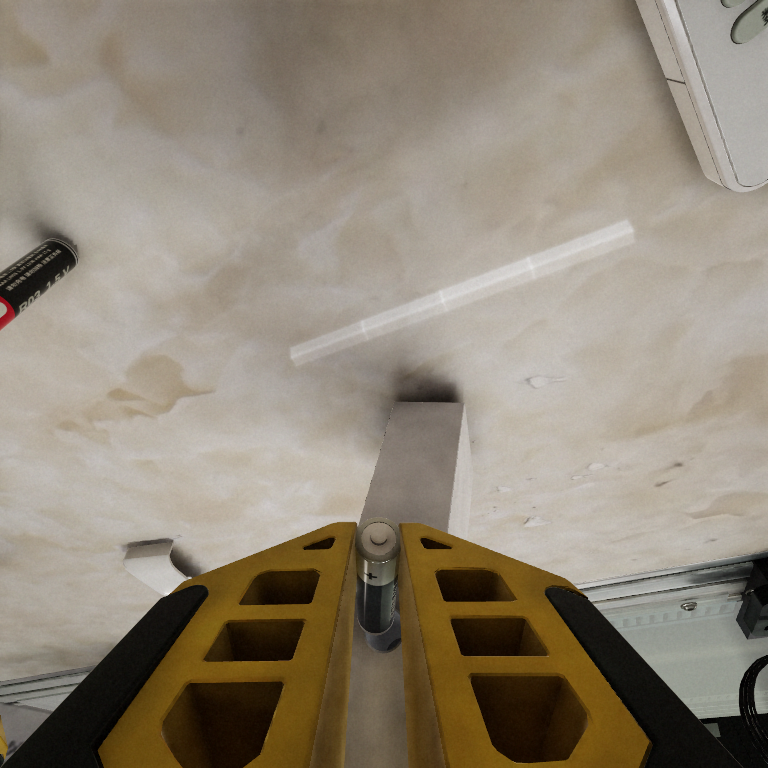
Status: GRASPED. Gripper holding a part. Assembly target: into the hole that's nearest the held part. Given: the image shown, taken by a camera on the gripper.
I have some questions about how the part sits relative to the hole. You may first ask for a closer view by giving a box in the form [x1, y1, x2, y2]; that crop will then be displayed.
[280, 540, 440, 700]
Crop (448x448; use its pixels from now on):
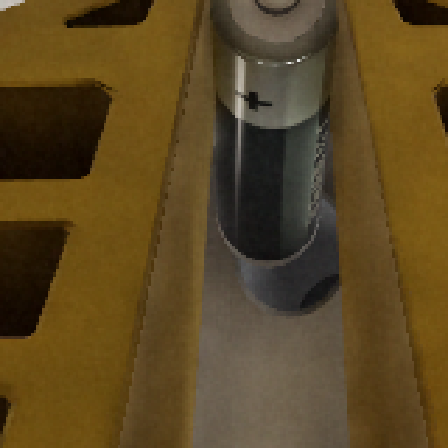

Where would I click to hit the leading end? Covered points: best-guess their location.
(268, 213)

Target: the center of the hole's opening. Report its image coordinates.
(292, 248)

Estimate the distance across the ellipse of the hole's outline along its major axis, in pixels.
123 px

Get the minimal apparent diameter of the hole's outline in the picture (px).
106 px

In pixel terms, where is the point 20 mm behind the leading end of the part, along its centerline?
(271, 127)

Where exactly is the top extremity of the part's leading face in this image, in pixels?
(268, 160)

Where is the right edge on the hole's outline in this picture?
(346, 244)

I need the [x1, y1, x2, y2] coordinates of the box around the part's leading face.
[216, 160, 319, 271]

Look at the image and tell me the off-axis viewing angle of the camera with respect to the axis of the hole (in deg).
21°

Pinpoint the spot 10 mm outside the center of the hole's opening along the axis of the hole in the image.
(269, 211)

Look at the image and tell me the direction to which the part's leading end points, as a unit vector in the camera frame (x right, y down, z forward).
[-0.03, 0.75, 0.67]

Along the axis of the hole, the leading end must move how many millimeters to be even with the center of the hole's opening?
3.7 mm

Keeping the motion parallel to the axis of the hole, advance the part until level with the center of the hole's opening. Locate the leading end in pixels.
(276, 227)

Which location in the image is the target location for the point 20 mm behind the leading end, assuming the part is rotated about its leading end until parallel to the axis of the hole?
(215, 130)

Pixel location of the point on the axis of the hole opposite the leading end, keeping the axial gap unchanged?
(283, 235)

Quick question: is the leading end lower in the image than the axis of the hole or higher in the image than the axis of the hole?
higher

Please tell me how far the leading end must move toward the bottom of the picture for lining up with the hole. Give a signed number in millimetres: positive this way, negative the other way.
2.0

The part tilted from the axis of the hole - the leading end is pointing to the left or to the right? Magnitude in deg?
left, 14°

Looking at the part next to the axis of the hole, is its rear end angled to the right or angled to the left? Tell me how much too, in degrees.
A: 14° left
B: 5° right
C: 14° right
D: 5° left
C

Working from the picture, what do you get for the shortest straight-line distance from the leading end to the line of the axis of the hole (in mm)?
2.6 mm
